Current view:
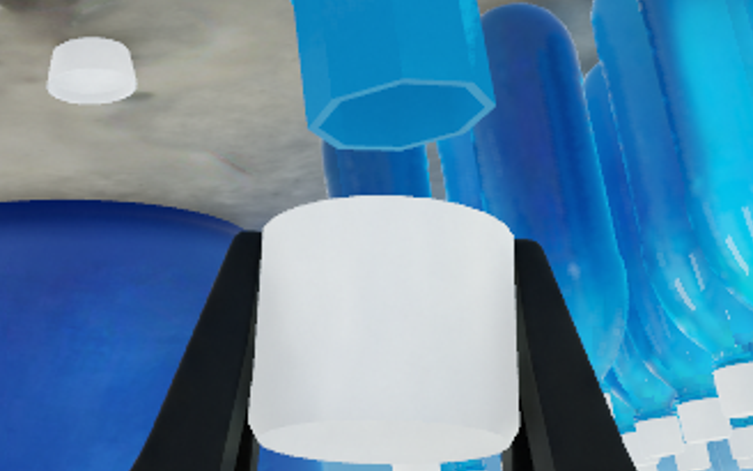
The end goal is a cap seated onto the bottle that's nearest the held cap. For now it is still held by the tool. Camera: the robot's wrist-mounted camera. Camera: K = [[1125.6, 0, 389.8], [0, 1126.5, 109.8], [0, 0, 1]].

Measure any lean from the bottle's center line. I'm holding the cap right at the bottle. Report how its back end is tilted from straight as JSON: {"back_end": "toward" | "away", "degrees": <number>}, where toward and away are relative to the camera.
{"back_end": "toward", "degrees": 4}
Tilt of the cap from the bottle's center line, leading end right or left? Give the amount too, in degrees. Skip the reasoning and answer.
right, 8°
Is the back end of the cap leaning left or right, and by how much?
Left, 8°
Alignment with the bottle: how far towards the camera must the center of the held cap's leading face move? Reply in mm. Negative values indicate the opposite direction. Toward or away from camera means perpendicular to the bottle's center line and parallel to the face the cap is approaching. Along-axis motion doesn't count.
-7.0
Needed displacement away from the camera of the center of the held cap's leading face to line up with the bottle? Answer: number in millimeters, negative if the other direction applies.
7.0
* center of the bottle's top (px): x=402, y=117
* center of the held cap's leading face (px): x=387, y=242
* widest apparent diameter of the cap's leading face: 252 px
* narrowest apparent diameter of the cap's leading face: 85 px
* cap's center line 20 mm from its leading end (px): x=384, y=408
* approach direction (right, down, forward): [-0.13, -0.92, 0.38]
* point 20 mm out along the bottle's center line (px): x=423, y=261
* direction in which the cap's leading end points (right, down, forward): [0.02, -0.90, 0.44]
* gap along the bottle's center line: 18.8 mm
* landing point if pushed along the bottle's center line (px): x=368, y=101
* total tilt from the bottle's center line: 9°
